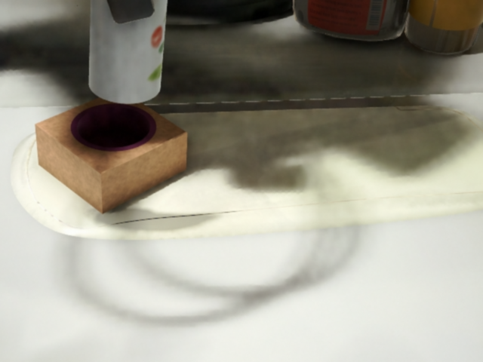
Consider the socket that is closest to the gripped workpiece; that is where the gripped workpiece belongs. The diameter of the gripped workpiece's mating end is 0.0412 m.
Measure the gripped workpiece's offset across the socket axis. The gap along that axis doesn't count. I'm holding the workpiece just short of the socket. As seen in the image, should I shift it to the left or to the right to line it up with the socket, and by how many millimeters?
To the left, 6.9 mm
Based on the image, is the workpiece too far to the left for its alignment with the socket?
No
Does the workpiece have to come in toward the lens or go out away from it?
out
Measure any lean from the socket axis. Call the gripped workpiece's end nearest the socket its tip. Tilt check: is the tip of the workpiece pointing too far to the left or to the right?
left
